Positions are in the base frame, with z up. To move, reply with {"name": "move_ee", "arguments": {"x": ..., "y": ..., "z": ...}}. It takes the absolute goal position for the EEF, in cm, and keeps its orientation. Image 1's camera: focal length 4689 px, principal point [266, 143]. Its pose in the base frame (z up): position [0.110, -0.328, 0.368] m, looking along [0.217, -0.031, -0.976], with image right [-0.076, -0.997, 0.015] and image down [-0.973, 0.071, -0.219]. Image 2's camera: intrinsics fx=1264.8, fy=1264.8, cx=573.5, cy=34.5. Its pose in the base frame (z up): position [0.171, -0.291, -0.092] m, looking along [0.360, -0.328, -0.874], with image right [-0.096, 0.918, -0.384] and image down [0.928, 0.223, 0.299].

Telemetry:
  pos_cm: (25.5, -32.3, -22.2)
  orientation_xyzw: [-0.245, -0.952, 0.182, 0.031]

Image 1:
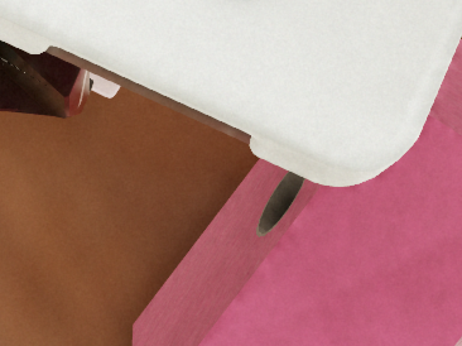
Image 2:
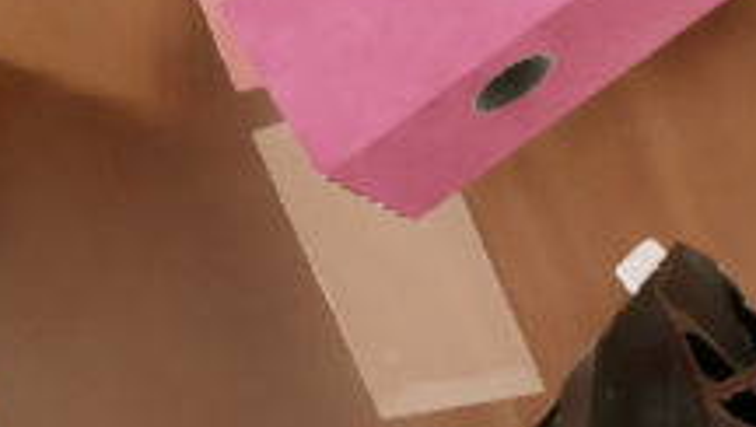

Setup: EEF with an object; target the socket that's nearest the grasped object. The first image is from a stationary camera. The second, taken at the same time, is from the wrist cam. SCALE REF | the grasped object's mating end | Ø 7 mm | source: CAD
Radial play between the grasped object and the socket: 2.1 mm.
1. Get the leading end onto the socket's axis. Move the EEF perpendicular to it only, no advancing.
{"name": "move_ee", "arguments": {"x": 25.2, "y": -32.3, "z": -21.8}}

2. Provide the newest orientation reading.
[-0.245, -0.952, 0.182, 0.031]
